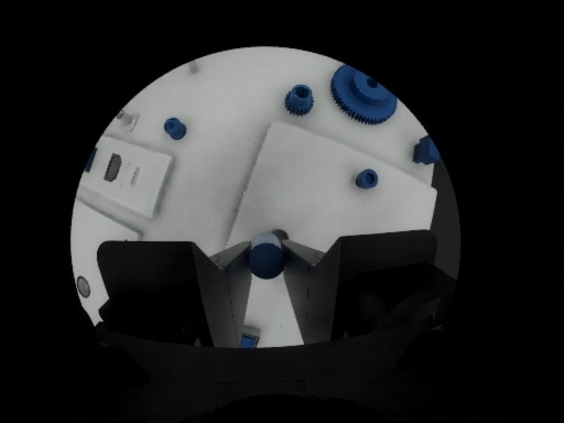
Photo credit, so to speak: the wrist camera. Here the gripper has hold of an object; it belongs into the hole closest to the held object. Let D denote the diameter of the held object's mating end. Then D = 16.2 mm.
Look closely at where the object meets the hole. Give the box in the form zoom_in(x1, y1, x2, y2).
zoom_in(190, 190, 310, 310)
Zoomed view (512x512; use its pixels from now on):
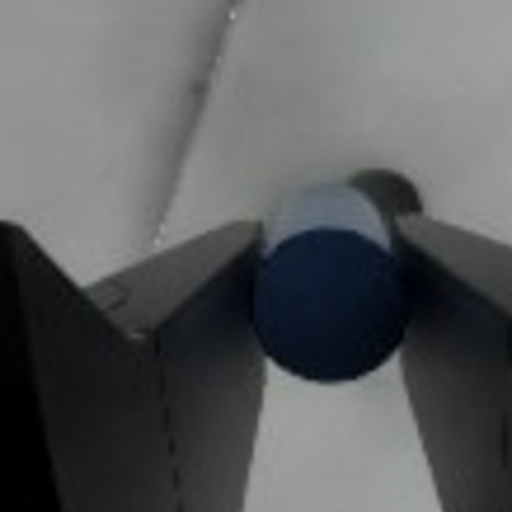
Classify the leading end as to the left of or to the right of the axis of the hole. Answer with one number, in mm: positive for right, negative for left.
-7.5
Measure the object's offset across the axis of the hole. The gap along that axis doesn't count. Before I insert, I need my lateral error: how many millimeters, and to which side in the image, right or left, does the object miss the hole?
7.5 mm, left
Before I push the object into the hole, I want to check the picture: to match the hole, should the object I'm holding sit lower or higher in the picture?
higher
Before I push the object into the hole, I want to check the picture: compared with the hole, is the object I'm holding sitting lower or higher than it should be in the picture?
lower
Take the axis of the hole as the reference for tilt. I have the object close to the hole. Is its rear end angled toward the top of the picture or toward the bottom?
Bottom
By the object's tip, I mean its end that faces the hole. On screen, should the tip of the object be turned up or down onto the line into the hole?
down
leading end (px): [329, 235]
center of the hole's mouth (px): [377, 223]
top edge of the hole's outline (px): [377, 169]
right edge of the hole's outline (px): [431, 223]
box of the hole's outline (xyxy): [324, 170, 431, 276]
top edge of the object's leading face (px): [329, 182]
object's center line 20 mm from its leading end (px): [329, 256]
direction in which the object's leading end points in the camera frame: [-0.07, 0.01, 1.00]
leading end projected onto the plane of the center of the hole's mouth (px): [330, 232]
